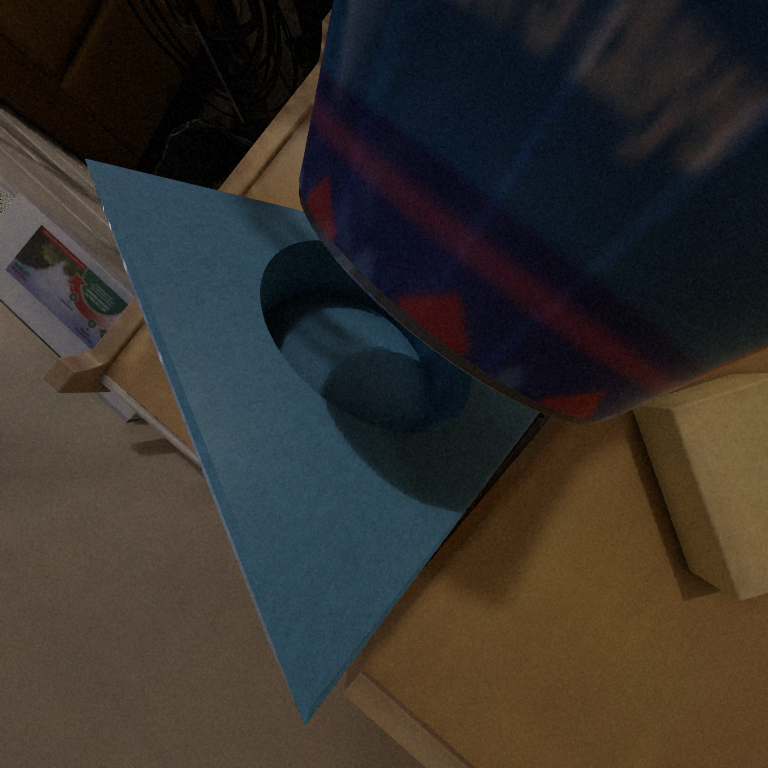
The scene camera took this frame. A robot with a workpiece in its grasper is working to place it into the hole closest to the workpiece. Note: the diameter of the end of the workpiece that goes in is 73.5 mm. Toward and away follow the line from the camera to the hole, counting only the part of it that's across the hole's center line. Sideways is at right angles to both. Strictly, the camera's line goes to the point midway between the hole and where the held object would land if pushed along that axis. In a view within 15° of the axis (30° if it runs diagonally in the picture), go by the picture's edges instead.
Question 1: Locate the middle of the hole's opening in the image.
(387, 322)

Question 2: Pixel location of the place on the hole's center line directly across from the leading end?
(447, 245)

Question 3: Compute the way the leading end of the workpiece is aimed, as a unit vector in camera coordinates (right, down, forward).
[-0.46, 0.60, 0.66]

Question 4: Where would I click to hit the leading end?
(466, 282)

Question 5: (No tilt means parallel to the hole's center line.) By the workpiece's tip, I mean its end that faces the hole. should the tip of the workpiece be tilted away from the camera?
yes

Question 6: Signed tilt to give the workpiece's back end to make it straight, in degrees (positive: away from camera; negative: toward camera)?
-6°

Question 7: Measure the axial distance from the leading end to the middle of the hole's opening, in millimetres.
29.4 mm

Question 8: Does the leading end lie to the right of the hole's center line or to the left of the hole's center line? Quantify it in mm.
Right, 9.1 mm

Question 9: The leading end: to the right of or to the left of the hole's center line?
Right

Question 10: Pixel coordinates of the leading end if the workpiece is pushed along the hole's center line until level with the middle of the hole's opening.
(396, 355)

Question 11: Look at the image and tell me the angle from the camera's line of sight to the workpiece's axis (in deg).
78 degrees

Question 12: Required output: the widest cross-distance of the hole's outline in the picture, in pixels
243 px

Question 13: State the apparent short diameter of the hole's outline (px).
148 px

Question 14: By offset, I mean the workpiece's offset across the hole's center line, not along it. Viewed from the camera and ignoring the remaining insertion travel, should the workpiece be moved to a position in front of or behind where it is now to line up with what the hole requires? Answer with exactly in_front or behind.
behind

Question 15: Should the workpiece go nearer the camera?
No

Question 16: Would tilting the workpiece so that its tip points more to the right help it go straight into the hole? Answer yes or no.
no

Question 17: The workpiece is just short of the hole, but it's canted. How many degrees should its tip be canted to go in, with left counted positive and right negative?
+6°
